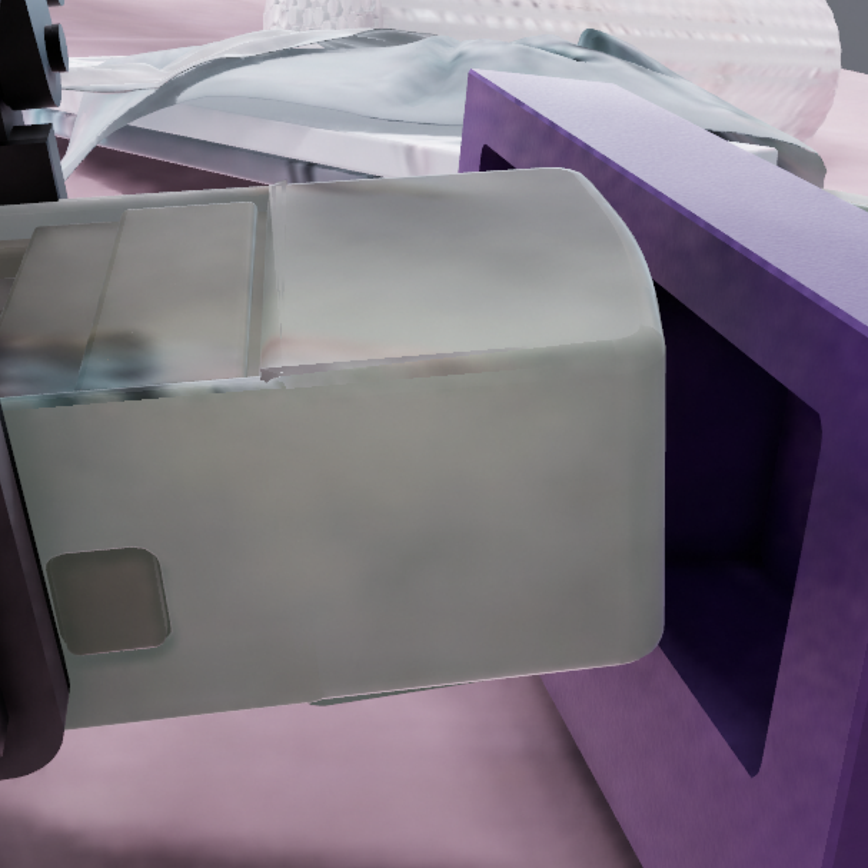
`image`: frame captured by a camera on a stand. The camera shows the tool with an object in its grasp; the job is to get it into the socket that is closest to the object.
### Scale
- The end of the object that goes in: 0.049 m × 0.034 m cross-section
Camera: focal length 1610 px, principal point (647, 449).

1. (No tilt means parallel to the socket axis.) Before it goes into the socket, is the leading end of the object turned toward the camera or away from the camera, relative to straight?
toward

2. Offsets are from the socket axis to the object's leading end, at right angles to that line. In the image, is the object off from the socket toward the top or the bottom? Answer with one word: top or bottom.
top

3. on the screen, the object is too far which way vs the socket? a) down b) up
b

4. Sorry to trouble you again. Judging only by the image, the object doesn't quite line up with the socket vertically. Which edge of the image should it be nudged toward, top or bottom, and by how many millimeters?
Bottom, 11.1 mm

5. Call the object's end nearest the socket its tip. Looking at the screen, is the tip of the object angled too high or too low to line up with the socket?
Too high

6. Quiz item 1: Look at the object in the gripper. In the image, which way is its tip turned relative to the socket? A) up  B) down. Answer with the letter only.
A

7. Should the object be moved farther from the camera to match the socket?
No

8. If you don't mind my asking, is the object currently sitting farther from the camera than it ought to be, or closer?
farther
